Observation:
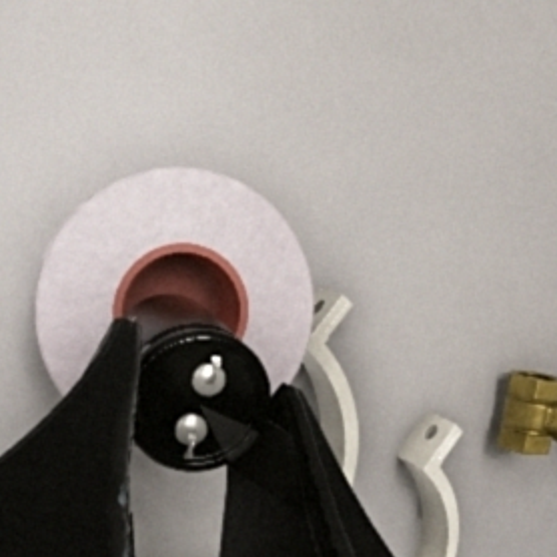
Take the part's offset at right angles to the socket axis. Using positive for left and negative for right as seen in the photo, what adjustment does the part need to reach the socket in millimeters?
-5.4 mm
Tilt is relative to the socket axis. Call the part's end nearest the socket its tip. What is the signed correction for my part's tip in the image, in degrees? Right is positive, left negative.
-3.7°
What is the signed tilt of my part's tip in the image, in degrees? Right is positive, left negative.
3.7°
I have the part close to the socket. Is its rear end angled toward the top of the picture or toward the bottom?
Bottom
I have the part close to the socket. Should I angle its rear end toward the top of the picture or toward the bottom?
Top
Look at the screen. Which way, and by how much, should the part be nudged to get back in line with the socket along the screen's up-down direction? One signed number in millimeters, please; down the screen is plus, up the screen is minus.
-7.8 mm
